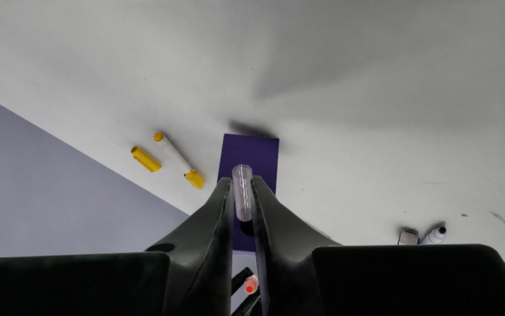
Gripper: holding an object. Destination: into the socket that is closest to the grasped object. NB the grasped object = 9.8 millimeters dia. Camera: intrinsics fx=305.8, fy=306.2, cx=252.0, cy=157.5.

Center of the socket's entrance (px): (252, 223)
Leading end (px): (245, 213)
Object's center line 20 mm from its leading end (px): (243, 191)
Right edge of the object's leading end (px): (254, 213)
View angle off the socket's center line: 10.9 degrees
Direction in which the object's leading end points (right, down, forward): [0.03, 0.70, 0.71]

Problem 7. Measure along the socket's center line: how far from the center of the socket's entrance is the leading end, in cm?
Hard to tell from nearly end-on: about 0 to 1 cm. A side view would settle it.
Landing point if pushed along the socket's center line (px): (245, 216)
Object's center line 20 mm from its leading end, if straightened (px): (245, 204)

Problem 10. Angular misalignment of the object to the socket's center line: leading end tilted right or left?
Right

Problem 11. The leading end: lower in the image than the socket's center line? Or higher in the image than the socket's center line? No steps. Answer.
Higher

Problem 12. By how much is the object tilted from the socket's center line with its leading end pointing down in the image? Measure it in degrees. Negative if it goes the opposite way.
+21.5

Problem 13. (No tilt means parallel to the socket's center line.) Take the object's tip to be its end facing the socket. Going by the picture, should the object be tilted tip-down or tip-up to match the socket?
tip-up
